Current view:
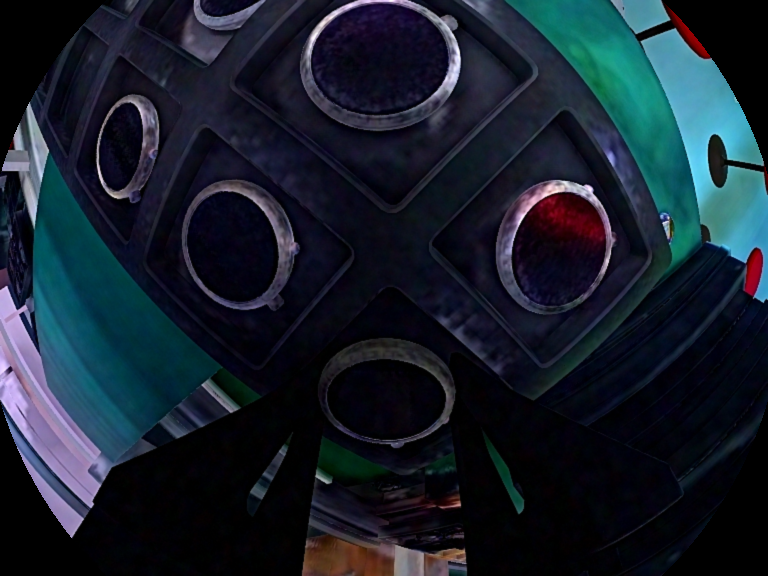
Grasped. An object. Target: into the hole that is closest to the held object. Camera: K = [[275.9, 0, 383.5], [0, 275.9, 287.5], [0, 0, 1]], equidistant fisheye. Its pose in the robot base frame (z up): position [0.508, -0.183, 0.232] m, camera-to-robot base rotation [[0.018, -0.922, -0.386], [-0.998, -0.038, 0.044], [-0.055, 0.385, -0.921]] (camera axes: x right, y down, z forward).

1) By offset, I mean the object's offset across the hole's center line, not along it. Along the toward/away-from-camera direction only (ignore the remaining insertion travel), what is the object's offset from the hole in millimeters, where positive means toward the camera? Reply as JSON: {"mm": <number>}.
{"mm": 5.6}

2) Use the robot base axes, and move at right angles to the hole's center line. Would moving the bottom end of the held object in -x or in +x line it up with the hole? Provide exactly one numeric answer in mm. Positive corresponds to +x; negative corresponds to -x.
-5.6

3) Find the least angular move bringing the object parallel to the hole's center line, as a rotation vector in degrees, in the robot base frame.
[-1, -1, 0]

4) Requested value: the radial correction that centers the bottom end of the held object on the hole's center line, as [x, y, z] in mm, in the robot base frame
[-5.6, -4.3, 0.0]

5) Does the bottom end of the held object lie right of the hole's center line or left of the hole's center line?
left

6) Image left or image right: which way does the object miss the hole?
Image left

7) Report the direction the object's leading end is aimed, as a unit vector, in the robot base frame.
[-0.01, 0.02, -1.00]
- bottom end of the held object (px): (386, 389)
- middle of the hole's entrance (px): (398, 397)
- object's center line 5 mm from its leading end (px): (386, 400)
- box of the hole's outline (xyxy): [281, 280, 516, 461]
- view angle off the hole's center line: 45.3°
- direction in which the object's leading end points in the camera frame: [0.04, -0.37, 0.93]
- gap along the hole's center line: 2.1 mm
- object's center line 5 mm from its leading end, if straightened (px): (386, 400)
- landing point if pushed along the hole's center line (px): (387, 385)
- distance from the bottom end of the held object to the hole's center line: 7.1 mm
